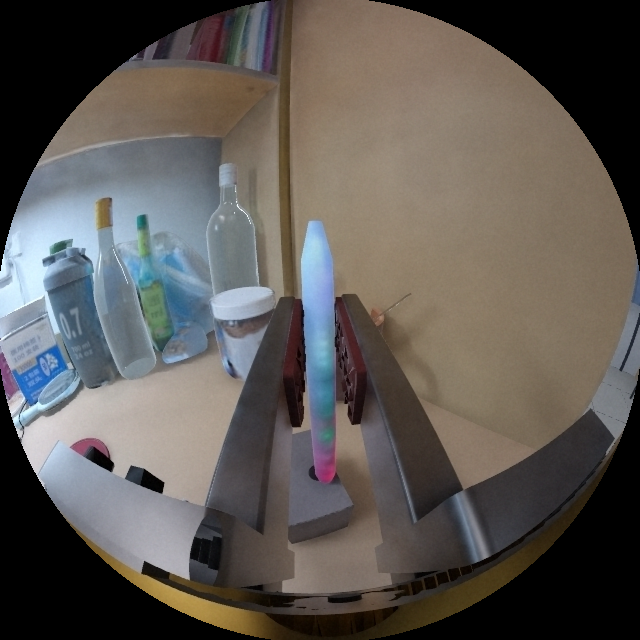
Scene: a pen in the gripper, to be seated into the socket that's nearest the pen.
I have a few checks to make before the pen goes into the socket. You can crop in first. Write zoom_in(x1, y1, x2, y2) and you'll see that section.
zoom_in(270, 420, 370, 520)
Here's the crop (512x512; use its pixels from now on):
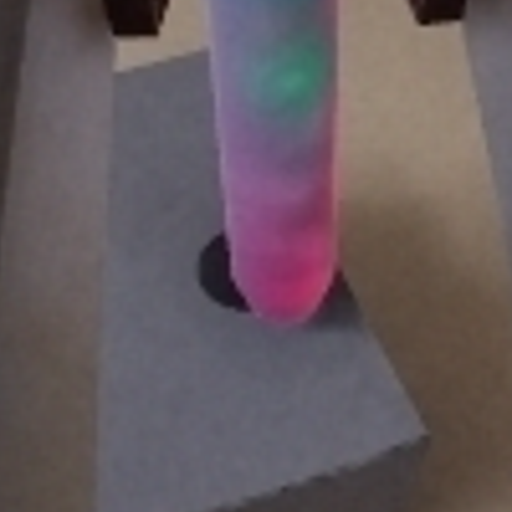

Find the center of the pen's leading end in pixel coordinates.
[284, 295]

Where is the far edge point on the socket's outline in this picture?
[247, 226]

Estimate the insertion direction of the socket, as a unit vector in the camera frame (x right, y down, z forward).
[0.02, 0.92, 0.39]

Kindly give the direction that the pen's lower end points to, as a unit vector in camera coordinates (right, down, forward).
[0.04, 0.95, 0.30]

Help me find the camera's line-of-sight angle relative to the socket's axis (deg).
28°

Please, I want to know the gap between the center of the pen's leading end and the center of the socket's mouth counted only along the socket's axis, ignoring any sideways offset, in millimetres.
2.7 mm

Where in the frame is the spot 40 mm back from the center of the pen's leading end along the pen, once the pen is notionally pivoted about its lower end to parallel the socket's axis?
[281, 92]

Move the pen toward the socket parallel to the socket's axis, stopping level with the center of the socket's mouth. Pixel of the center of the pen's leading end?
[284, 305]

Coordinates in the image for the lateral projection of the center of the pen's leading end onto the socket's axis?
[247, 257]

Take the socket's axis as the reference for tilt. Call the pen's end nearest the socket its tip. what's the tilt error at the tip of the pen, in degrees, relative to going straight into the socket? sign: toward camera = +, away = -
+5°

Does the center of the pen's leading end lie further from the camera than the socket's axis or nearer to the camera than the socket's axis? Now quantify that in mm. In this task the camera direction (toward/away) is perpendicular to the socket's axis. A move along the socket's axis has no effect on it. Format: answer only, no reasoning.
nearer, 5.3 mm

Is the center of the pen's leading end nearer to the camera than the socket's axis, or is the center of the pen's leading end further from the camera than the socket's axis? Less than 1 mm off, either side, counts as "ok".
nearer

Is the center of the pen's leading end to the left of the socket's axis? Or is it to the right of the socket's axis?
right

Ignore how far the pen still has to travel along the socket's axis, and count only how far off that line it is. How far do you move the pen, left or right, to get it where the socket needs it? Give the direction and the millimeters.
3.9 mm left
